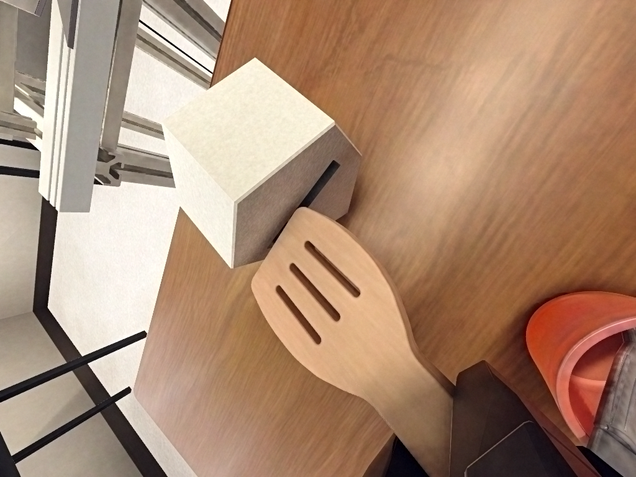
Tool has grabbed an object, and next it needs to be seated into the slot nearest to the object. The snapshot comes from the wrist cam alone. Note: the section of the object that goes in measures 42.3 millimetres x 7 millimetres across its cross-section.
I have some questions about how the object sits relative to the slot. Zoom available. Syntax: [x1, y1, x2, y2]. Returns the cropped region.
[90, 87, 480, 477]
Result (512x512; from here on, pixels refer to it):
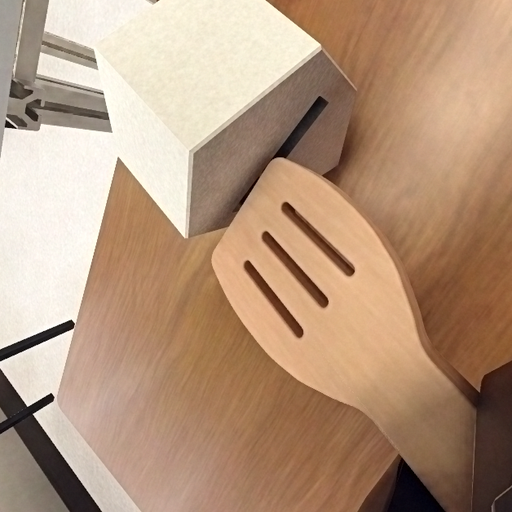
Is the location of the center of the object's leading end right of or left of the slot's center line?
Left
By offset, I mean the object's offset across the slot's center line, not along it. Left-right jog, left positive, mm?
-16 mm
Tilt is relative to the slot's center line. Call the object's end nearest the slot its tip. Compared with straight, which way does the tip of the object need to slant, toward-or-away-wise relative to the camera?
Toward the camera
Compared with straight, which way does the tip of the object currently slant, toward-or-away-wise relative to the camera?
Away from the camera
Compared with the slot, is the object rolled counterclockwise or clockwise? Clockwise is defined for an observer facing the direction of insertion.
Clockwise
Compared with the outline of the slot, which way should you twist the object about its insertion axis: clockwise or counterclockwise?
Twist it counterclockwise.
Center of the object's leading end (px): x=247, y=209
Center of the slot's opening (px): x=278, y=160
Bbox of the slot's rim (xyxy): [231, 95, 329, 212]
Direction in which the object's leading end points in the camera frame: [-0.64, -0.59, 0.50]
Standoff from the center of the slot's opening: 5 mm
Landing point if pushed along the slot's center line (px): x=237, y=198
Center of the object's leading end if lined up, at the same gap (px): x=288, y=170
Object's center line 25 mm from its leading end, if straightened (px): x=307, y=273
